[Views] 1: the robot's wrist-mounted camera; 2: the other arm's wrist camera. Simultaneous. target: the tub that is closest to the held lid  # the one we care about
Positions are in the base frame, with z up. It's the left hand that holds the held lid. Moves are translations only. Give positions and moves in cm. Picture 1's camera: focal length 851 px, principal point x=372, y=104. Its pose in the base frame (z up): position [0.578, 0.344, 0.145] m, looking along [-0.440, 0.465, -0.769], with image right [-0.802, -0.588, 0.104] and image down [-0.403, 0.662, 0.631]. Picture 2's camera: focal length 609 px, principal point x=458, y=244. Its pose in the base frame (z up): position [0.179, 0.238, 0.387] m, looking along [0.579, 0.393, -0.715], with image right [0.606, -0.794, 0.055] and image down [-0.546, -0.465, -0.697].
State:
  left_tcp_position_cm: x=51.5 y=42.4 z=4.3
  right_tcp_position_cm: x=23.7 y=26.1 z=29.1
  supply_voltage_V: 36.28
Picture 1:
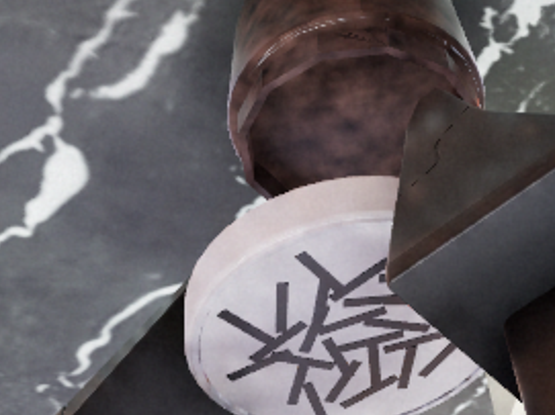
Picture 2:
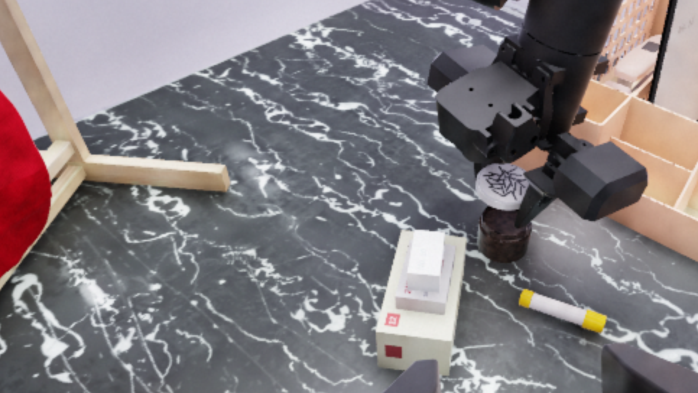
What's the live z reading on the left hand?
4.3 cm
